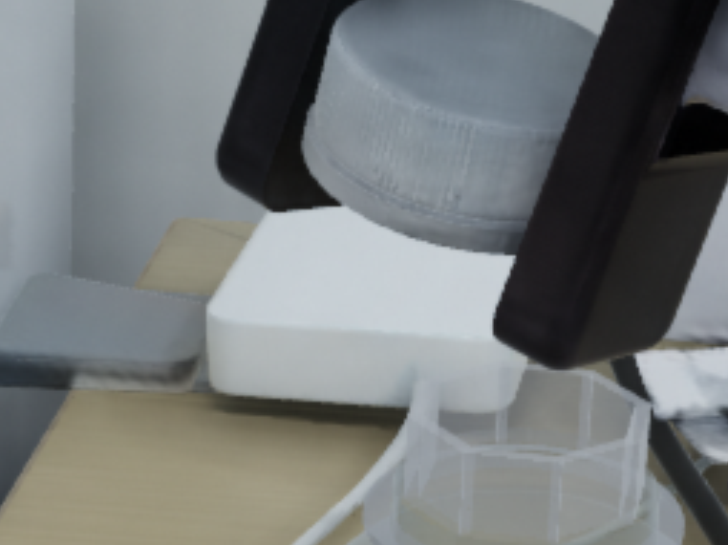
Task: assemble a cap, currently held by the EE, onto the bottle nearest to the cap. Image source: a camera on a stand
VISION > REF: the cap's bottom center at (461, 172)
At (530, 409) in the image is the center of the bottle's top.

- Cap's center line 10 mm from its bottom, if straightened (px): (466, 65)
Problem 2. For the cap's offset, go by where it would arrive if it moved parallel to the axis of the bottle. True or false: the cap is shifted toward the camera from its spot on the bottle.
True
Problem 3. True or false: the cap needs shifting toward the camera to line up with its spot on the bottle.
False
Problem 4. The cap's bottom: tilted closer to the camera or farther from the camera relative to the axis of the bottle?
Farther
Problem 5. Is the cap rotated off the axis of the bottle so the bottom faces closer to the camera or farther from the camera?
Farther
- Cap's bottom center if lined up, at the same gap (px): (545, 161)
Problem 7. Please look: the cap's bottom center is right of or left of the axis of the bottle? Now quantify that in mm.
Left, 7.5 mm
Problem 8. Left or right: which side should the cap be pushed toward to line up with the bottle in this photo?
right
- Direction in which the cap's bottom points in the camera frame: [-0.24, 0.86, 0.45]
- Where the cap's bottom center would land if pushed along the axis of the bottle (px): (448, 425)
